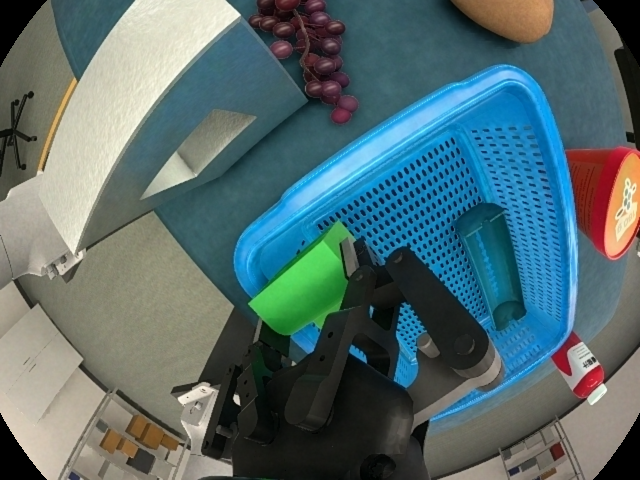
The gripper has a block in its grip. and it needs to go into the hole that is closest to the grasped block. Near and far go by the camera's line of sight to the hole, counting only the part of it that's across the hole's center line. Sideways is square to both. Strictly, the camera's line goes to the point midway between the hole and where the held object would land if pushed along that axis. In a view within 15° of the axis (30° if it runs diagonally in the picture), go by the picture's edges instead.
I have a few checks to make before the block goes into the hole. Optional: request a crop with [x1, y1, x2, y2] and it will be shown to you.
[90, 40, 400, 350]
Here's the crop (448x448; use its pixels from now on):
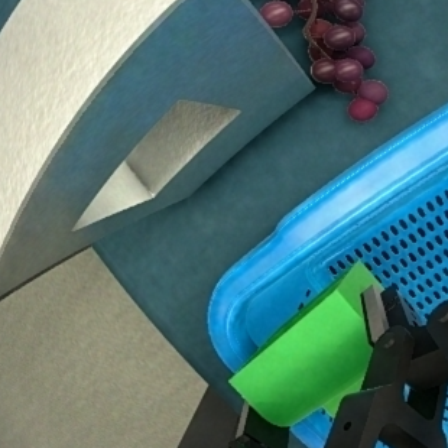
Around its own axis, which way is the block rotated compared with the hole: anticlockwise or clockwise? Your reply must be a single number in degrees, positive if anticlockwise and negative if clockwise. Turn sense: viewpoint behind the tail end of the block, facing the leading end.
0.3
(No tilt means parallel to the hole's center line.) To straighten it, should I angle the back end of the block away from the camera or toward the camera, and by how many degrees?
Away from the camera, 13.9 degrees
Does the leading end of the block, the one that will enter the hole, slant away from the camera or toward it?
away
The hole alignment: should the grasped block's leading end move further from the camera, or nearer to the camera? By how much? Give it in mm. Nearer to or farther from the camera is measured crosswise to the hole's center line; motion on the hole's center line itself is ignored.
Unclear from this view: probably between 18.0 mm nearer and 8.0 mm nearer. A closer look or another angle would help.
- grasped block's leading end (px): [299, 314]
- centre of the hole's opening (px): [161, 161]
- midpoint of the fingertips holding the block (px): [322, 351]
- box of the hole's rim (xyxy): [69, 99, 243, 233]
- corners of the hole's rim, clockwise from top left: [179, 99], [243, 110], [153, 197], [69, 233]
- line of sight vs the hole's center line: 74.4 degrees
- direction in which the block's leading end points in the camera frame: [-0.66, -0.75, -0.06]
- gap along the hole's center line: 88.7 mm
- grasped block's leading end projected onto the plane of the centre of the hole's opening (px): [171, 162]
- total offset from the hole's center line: 12.3 mm
